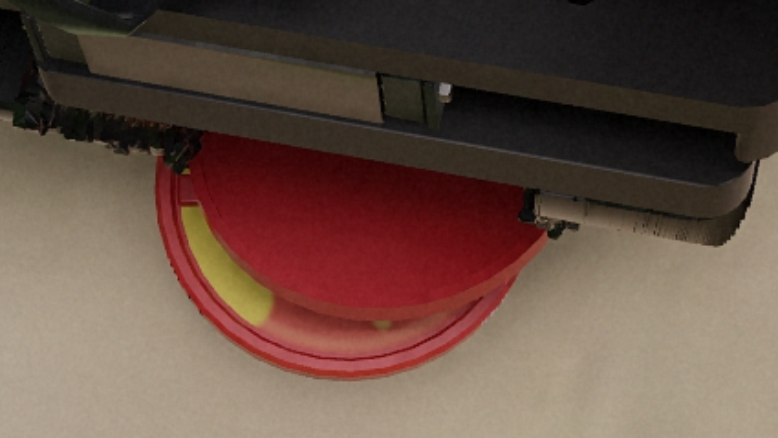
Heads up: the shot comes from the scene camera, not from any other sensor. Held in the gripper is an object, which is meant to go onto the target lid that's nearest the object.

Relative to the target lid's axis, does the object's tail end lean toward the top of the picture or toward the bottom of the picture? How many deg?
Up, 15°

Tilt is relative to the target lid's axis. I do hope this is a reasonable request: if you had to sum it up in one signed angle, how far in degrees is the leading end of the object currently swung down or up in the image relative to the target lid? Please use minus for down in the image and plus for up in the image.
-15°

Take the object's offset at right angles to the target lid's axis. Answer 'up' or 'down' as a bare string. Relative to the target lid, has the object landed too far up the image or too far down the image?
up

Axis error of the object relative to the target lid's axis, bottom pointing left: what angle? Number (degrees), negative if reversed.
-4

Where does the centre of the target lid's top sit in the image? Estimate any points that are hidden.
[346, 185]

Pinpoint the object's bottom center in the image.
[385, 144]

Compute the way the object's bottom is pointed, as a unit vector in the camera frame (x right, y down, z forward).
[0.10, 0.42, 0.90]

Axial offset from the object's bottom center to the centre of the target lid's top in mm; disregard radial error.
Unclear when looking along the axis: roughly 0 to 18 mm. A look from the side would help.

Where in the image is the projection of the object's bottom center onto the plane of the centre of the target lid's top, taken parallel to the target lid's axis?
[384, 158]
